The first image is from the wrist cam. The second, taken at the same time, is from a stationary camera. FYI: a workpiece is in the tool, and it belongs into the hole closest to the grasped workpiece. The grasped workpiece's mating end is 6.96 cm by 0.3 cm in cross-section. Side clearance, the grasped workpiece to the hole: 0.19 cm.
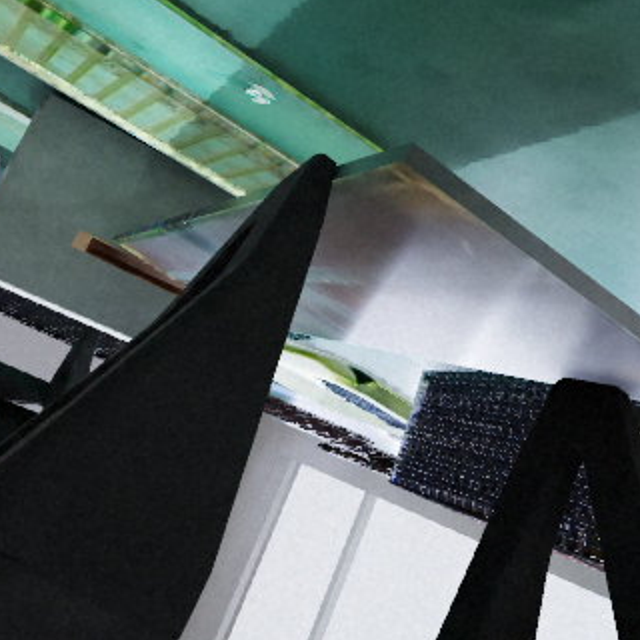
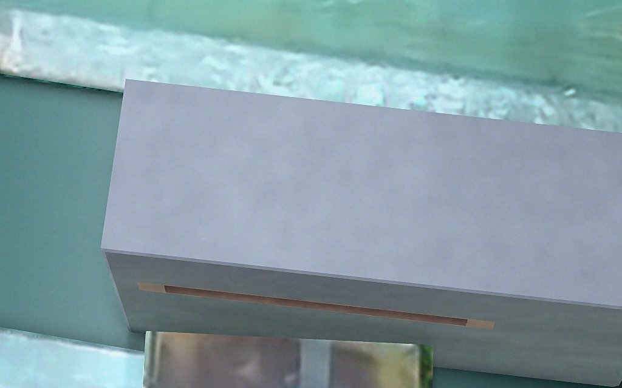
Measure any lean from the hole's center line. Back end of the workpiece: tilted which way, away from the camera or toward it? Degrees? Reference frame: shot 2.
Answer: Toward the camera, 3°
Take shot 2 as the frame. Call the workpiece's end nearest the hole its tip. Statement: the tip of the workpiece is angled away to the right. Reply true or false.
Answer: false
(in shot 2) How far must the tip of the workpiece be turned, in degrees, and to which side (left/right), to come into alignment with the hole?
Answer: 4 degrees, right
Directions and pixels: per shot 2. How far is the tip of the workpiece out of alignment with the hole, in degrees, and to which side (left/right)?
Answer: 4 degrees, left
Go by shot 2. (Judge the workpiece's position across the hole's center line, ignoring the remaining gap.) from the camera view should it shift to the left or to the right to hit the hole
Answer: to the right
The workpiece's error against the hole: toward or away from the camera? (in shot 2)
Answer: Away
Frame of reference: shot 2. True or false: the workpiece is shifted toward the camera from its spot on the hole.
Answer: False
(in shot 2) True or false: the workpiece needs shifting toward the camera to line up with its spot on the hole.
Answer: True
